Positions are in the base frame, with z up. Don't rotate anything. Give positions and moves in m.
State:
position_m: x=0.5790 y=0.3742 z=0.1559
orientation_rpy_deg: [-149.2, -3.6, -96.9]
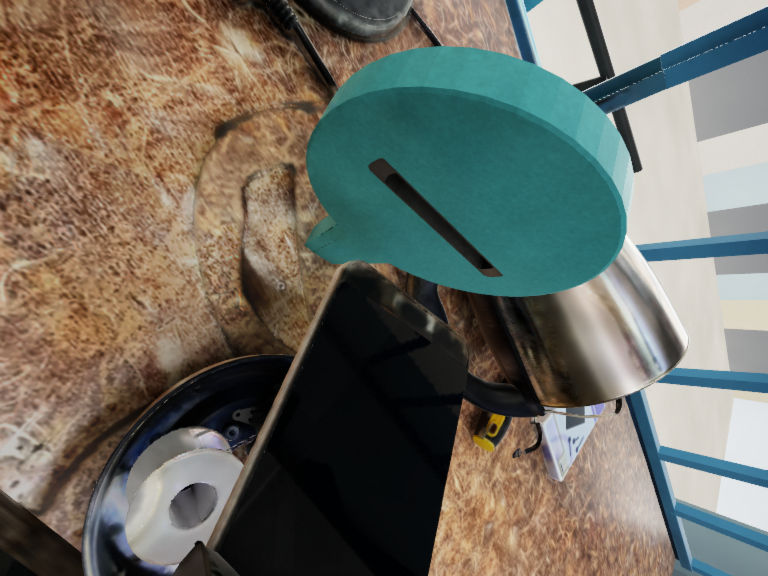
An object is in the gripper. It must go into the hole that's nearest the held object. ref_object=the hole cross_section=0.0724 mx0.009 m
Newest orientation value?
[-149.2, -3.6, -96.9]
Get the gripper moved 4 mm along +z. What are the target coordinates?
x=0.5790 y=0.3742 z=0.1599
